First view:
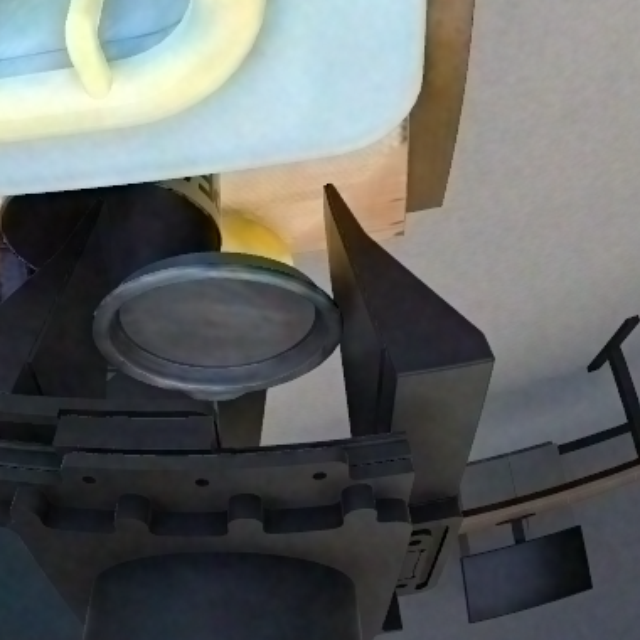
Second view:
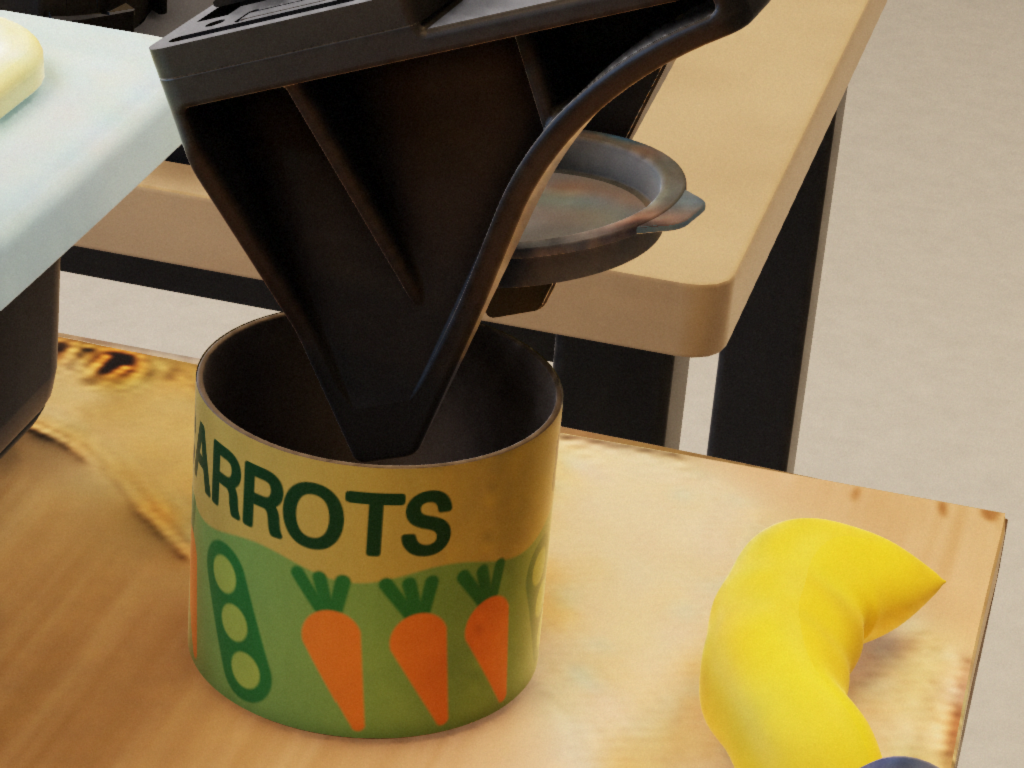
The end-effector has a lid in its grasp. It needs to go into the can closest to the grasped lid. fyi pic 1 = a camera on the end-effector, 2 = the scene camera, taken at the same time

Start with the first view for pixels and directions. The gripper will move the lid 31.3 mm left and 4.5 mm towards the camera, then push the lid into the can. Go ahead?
Not yet. Tilt the lid's rear end 7.1° away from the camera, pivoting on its leading end. Then make that move, and slide it straight in.
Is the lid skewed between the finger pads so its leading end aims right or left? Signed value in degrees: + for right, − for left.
-0.6
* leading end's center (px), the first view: [217, 315]
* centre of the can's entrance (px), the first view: [108, 241]
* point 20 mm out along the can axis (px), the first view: [102, 302]
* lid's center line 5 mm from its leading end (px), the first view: [217, 330]
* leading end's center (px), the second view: [501, 229]
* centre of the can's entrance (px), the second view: [380, 381]
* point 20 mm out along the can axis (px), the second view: [387, 278]
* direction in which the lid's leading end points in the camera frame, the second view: [0.04, 0.91, 0.40]
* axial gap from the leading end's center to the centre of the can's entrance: 20.2 mm
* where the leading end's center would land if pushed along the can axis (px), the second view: [493, 329]
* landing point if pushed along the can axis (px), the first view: [216, 255]
